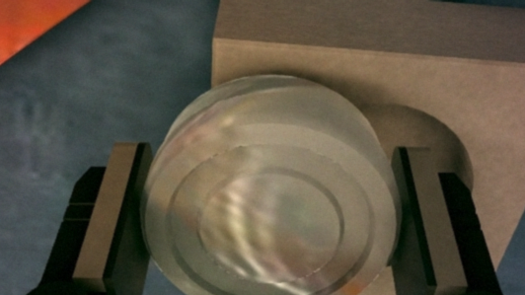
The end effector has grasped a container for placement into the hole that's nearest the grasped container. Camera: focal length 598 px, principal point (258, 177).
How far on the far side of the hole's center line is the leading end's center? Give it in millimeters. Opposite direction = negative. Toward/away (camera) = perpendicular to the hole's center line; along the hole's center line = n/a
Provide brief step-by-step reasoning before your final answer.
Leading end at (271, 173), hole at (361, 195)
Gap along the axis ≈ 4.8 mm
Pushed straight in, it lands at (271, 161)
Its miss has a component of 41.2 px towards the camera
Scale that way ≈ 3.24 px/mm
Offset = 41.2 / 3.24 = 12.7 mm
Final answer: -12.7
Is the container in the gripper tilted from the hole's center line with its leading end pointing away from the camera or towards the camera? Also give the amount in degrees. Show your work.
Leading end at (271, 173)
20 mm back along its center line: (269, 227)
If it were straight, that would be at (270, 233)
The difference has a component of 5.9 px towards the camera
At about 3.61 px/mm, that's 5.9 / 3.61 = 1.6 mm
Its back end leans asin(1.6 / 20) = 5° that way, so its leading end points away from the camera
Final answer: away, 5 degrees
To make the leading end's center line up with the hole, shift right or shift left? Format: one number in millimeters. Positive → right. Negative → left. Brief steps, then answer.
Leading end at (271, 173), hole at (361, 195)
Gap along the axis ≈ 4.8 mm
Pushed straight in, it lands at (271, 161)
Its miss has a component of 86.8 px left
Scale that way ≈ 4.15 px/mm
Offset = 86.8 / 4.15 = 20.9 mm
Final answer: 20.9
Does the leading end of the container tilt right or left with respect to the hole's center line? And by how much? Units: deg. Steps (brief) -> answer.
Leading end at (271, 173)
20 mm back along its center line: (269, 227)
If it were straight, that would be at (270, 233)
The difference has a component of 0.8 px right
At about 4.89 px/mm, that's 0.8 / 4.89 = 0.2 mm
Its back end leans asin(0.2 / 20) = 1° that way, so its leading end points left
Final answer: left, 1 degree
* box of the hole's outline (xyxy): [253, 101, 473, 270]
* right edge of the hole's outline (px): (473, 187)
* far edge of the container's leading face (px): (281, 256)
